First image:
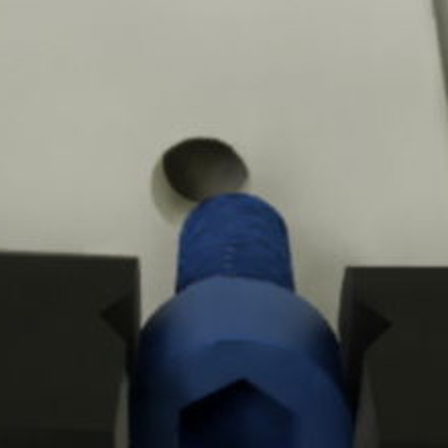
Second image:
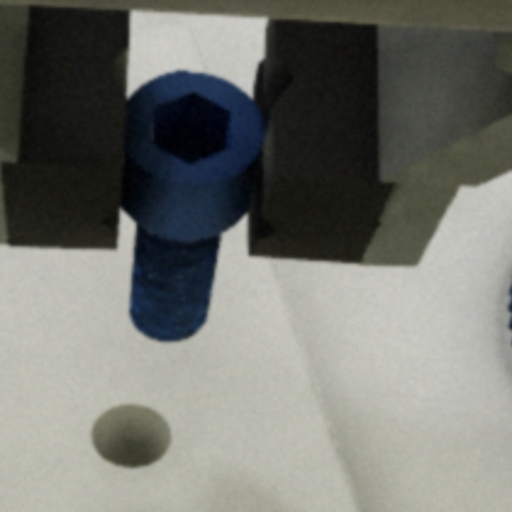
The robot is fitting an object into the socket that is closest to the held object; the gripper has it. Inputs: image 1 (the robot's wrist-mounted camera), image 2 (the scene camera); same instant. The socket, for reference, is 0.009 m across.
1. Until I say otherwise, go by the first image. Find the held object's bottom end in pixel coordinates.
(233, 239)
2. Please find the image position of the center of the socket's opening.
(201, 186)
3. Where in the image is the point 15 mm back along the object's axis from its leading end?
(235, 332)
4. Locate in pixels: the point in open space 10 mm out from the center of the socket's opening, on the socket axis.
(196, 209)
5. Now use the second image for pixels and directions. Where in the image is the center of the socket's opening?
(131, 434)
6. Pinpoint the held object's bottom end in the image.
(168, 309)
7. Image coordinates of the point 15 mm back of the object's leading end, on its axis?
(179, 220)
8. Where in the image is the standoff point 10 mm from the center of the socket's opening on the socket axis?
(133, 378)
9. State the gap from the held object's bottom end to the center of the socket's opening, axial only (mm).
21.0
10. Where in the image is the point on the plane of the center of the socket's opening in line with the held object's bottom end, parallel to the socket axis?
(160, 434)
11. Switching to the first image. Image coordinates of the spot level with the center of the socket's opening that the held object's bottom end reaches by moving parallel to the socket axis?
(237, 185)
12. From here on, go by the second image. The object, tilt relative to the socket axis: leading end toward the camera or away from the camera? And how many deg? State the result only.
9 deg away
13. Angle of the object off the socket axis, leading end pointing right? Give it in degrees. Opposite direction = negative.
-2
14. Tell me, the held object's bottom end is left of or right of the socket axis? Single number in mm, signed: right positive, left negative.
3.3
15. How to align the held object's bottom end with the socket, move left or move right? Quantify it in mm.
3.3 mm left
